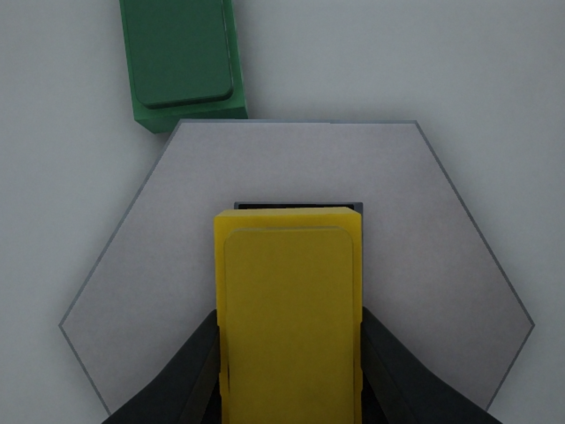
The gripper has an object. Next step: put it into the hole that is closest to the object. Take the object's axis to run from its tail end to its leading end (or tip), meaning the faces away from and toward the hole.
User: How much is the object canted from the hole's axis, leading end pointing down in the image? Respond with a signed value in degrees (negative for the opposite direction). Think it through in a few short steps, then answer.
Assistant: Leading end at (288, 329)
20 mm back along its center line: (290, 361)
If it were straight, that would be at (291, 351)
The difference has a component of 10.1 px down in the image
At about 4.64 px/mm, that's 10.1 / 4.64 = 2.2 mm
Its tail end leans asin(2.2 / 20) = 6° that way, so its leading end points up in the image
So: -6

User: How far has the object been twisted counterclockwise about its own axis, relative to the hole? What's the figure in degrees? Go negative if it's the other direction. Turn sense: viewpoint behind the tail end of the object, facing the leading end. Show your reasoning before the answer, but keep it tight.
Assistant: Across its leading end, its midline runs from (228, 331) to (348, 327)
Matched to the hole, that would run from (228, 329) to (348, 329)
So it's rolled about 1° counterclockwise
So: 1

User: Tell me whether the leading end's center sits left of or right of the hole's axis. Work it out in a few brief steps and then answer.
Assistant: Leading end at (288, 329), hole at (298, 325)
Gap along the axis ≈ 4.4 mm
Pushed straight in, it lands at (288, 325)
Its miss has a component of 10.4 px left
Scale that way ≈ 3.68 px/mm
Offset = 10.4 / 3.68 = 2.8 mm
So: left

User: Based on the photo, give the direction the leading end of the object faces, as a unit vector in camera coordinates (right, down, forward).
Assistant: [-0.01, -0.09, 1.00]

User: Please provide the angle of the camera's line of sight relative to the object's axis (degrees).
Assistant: 20

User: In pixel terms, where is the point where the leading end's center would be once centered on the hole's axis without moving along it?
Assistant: (299, 329)
